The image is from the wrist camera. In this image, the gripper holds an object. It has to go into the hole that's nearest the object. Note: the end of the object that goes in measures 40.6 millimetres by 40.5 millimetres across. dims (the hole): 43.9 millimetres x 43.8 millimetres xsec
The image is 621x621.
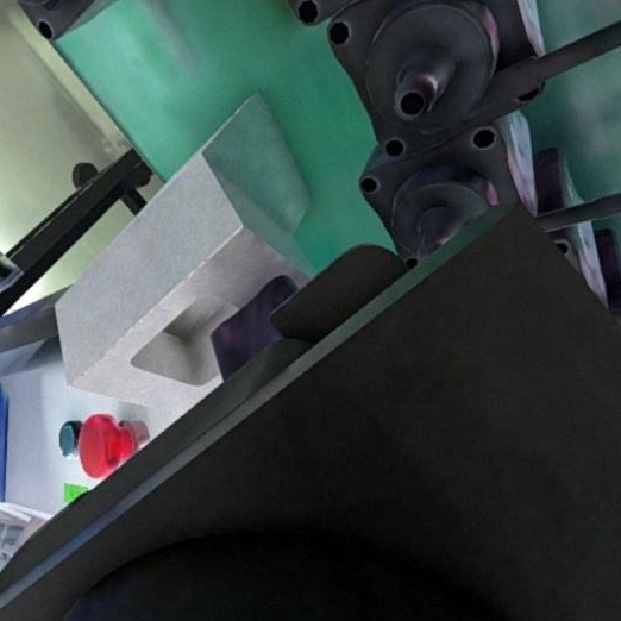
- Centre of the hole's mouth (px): [203, 345]
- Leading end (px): [271, 324]
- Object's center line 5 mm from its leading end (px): [276, 333]
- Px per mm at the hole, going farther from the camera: 1.5
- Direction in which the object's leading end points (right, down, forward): [-0.33, -0.68, 0.65]
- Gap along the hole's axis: 6.2 mm
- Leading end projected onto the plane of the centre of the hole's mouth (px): [265, 312]

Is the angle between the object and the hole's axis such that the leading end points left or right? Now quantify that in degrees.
Right, 1 degree

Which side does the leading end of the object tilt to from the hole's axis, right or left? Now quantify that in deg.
Right, 1 degree

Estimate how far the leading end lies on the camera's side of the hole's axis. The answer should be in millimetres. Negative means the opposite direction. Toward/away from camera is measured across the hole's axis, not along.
+2.6

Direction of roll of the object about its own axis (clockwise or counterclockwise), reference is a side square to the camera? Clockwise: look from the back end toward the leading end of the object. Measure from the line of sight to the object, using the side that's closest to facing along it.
Counterclockwise

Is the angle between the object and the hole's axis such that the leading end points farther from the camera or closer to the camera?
Farther

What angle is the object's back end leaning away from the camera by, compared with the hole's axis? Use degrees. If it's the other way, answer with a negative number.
-5
